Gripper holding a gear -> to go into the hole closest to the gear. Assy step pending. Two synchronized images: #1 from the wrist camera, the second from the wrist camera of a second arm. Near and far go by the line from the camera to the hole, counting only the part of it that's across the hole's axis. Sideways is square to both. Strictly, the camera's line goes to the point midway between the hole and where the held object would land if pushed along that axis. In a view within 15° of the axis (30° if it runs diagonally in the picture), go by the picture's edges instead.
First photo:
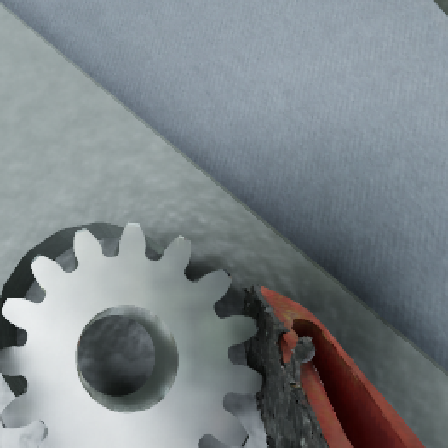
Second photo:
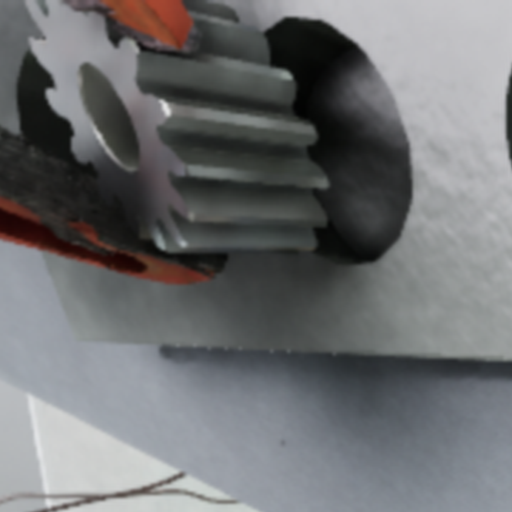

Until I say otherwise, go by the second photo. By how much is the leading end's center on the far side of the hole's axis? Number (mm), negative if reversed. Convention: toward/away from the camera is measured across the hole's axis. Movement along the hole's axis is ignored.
8.8

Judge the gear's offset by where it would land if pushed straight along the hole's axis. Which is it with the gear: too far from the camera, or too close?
Too far from the camera, 8.8 mm.

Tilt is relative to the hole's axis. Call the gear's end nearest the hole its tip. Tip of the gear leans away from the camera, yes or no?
No

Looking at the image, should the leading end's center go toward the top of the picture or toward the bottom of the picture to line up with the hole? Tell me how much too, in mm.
Up, 2.1 mm

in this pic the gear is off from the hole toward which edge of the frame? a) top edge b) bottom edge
b

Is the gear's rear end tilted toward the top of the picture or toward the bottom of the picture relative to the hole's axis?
Down

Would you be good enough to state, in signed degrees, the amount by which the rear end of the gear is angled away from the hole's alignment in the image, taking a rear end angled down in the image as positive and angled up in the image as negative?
+10°
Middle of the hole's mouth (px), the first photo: [93, 324]
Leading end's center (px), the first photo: [116, 354]
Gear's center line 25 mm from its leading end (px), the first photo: [126, 357]
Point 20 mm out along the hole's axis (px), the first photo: [69, 313]
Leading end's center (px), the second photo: [260, 138]
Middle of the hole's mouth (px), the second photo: [325, 148]
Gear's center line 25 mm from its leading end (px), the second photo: [109, 119]
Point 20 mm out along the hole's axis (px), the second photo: [228, 117]
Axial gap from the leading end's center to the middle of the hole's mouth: 7.2 mm
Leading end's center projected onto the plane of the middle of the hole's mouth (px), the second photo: [293, 149]
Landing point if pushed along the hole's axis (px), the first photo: [122, 356]
